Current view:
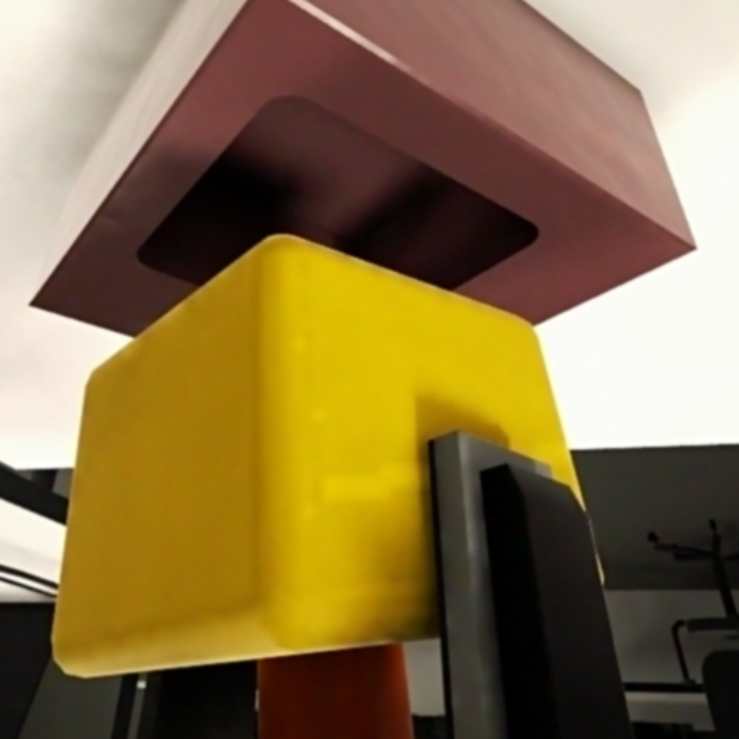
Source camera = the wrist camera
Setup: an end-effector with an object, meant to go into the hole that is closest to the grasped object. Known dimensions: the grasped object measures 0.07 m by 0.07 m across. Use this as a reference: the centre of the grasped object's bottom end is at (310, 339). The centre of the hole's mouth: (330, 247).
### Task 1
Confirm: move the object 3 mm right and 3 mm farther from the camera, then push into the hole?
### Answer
Not yet. Tilt the object's rear end 7 degrees left and 4 degrees closer to the camera, pivoting on its leading end. Turn it 5 degrees counterclockwise, as seen from its rear end. Then make that move, and push it straight in.
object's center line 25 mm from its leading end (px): (318, 461)
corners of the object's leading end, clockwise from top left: (93, 363), (275, 221), (528, 314), (330, 405)
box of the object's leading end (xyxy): [93, 221, 528, 405]
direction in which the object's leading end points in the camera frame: [-0.09, -0.83, 0.55]
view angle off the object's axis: 67 degrees
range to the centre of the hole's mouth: 15.8 cm
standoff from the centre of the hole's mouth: 26 mm
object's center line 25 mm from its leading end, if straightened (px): (302, 459)
